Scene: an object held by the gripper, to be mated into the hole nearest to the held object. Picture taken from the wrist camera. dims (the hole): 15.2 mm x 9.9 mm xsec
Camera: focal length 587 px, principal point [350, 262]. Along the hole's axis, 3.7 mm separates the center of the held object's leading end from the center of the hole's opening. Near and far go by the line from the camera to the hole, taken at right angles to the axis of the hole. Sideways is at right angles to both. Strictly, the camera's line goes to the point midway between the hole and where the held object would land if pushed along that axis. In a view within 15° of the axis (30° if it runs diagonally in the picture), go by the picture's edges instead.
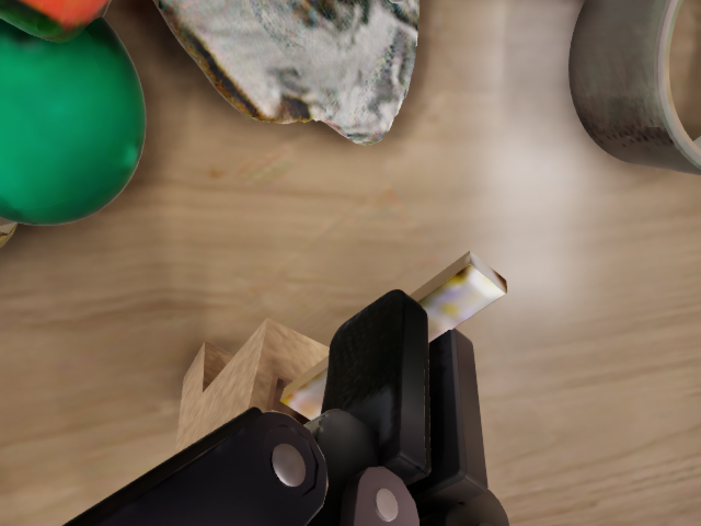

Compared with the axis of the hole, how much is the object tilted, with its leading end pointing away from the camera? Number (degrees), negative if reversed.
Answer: -4
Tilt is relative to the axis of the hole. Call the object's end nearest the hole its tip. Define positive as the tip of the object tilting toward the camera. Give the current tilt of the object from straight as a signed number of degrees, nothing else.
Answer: 4
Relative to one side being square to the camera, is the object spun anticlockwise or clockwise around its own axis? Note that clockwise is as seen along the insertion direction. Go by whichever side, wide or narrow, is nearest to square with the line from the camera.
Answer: Anticlockwise
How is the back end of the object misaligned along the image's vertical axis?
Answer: Tilted down
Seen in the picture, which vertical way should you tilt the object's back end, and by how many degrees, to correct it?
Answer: Up, 6°
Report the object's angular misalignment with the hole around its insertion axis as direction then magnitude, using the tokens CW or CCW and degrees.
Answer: CW 9
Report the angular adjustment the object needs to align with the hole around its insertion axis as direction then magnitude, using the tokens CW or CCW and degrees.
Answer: CCW 9
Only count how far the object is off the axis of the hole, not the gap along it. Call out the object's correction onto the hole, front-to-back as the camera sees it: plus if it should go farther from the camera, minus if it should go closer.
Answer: +5 mm
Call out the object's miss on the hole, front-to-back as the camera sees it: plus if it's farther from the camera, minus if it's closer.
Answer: -5 mm
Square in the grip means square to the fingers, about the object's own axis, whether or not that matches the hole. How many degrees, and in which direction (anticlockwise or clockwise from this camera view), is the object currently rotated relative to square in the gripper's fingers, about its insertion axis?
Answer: 8°, clockwise
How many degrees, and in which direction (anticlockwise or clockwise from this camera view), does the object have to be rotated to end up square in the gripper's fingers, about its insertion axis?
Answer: 8°, anticlockwise
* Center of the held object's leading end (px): [297, 405]
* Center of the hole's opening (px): [302, 406]
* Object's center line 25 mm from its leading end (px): [369, 354]
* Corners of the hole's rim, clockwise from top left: [278, 377], [330, 401], [326, 435], [271, 411]
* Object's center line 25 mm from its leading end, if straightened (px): [358, 348]
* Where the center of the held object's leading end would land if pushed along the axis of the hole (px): [289, 413]
